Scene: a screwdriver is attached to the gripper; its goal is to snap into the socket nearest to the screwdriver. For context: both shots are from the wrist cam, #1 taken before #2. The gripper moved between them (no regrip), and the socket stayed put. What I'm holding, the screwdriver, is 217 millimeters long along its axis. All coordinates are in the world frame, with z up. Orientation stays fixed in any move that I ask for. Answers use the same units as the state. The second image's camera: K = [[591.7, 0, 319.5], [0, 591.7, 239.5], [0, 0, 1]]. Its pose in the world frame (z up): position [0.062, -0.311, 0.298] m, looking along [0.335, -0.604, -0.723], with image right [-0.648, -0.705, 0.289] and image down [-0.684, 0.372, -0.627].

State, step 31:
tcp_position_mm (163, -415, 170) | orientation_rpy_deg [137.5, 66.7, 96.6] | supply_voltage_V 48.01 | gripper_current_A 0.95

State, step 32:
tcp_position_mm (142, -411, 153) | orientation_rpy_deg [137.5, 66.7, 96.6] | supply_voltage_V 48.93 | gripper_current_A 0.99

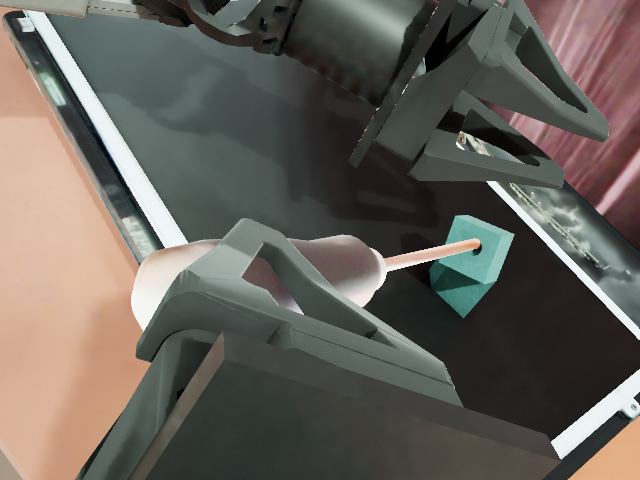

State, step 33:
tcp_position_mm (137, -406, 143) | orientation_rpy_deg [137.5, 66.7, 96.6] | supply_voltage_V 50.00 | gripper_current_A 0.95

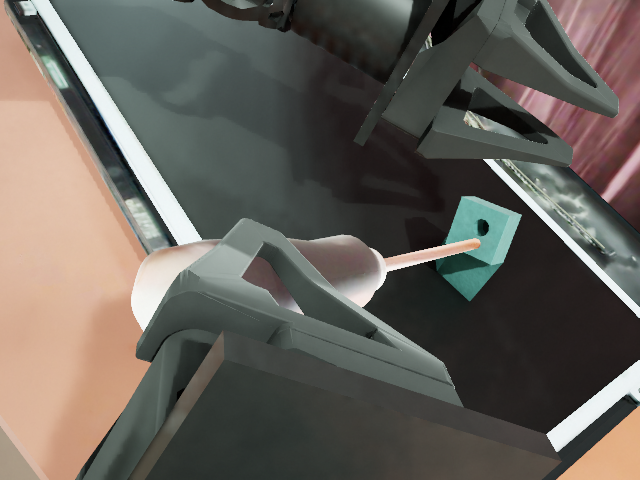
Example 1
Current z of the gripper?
143
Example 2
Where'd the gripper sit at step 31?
(163, -415, 170)
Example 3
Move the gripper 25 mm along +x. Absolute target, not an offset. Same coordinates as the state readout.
(162, -406, 143)
